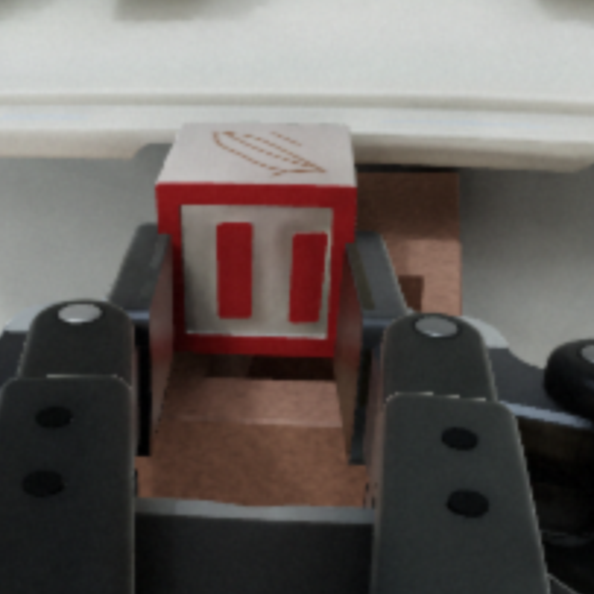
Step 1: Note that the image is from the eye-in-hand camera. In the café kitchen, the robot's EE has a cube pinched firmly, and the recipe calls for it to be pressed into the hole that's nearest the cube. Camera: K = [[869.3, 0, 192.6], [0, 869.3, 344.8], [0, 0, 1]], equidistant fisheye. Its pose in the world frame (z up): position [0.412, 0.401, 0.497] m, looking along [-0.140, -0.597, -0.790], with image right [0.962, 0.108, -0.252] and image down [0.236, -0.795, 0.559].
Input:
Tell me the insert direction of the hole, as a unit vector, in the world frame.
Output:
[0.25, -0.97, 0.00]
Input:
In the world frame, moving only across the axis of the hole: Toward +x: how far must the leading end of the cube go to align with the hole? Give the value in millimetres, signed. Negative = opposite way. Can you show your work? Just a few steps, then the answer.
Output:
Move to the right ≈ 10.7 mm, along [0.95, 0.25, -0.21]
Move further from the camera ≈ -0.5 mm, along [-0.20, -0.05, -0.98]
x: 10.7 × 0.95 + -0.5 × -0.2 = 10.3 mm
=> 10.3
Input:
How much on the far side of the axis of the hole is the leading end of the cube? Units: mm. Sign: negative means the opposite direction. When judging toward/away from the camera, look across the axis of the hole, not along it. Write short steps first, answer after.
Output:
Leading end at (261,309), hole at (323,323)
Gap along the axis ≈ 3.7 mm
Pushed straight in, it lands at (263,327)
Its miss has a component of 1.4 px further from the camera
Scale that way ≈ 3.0 px/mm
Offset = 1.4 / 3.0 = 0.5 mm
=> 0.5
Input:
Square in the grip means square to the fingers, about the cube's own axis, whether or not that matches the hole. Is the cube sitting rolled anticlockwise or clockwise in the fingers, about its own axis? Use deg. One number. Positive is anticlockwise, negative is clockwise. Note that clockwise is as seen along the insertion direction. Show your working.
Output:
Across its leading end, its midline runs from (177,307) to (345,312)
Square in the fingers, that would run from (177,309) to (345,310)
So it's rolled about 3° clockwise
=> -3
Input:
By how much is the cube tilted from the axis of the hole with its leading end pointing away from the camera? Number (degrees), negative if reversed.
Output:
-1
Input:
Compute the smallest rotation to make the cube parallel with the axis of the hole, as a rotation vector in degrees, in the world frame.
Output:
[2, 1, 5]
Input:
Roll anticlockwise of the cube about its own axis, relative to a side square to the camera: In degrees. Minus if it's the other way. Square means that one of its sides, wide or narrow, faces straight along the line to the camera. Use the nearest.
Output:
-3
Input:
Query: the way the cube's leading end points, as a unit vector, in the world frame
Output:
[0.16, -0.99, 0.04]
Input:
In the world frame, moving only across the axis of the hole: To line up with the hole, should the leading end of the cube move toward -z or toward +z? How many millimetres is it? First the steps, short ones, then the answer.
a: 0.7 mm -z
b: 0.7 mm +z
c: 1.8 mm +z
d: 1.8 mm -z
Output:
Move to the right ≈ 10.7 mm, along [0.95, 0.25, -0.21]
Move further from the camera ≈ -0.5 mm, along [-0.20, -0.05, -0.98]
z: 10.7 × -0.21 + -0.5 × -0.98 = -1.8 mm
=> d
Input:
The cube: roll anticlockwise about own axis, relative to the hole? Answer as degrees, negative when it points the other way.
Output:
8
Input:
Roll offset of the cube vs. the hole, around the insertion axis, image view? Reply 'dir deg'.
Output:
ccw 8
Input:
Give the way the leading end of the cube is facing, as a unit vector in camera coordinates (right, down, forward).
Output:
[0.04, 0.85, 0.53]
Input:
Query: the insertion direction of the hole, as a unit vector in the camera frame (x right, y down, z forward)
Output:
[0.14, 0.83, 0.54]
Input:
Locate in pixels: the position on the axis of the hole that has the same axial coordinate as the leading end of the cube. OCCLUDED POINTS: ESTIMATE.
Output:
(321,305)
